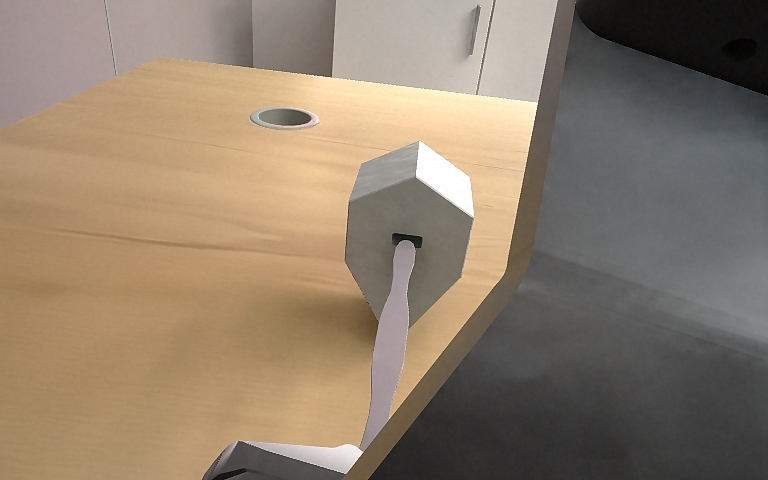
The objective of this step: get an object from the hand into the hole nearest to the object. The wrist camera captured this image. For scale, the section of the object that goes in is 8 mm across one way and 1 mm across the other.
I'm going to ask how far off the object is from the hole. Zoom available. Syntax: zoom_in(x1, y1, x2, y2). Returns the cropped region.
zoom_in(350, 200, 450, 300)
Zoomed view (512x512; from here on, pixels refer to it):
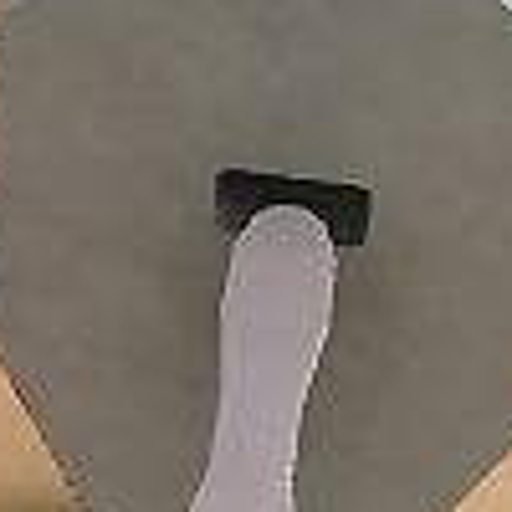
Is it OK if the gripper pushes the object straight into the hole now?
Not yet. Shift the object 4 mm to the far side. Then push it straight in.
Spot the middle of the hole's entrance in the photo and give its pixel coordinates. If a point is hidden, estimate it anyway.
[290, 209]
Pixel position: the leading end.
[291, 208]
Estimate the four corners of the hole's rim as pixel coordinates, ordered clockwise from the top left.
[215, 166], [375, 188], [365, 250], [207, 229]
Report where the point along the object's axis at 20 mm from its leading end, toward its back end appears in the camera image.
[268, 354]
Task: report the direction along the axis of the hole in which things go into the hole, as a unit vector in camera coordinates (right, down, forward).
[0.09, -0.50, 0.86]
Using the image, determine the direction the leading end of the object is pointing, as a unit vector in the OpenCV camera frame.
[0.12, -0.52, 0.84]
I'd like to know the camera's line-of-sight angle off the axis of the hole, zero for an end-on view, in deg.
30
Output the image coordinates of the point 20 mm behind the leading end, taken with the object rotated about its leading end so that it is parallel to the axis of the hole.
[275, 349]
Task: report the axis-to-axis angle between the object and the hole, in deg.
2
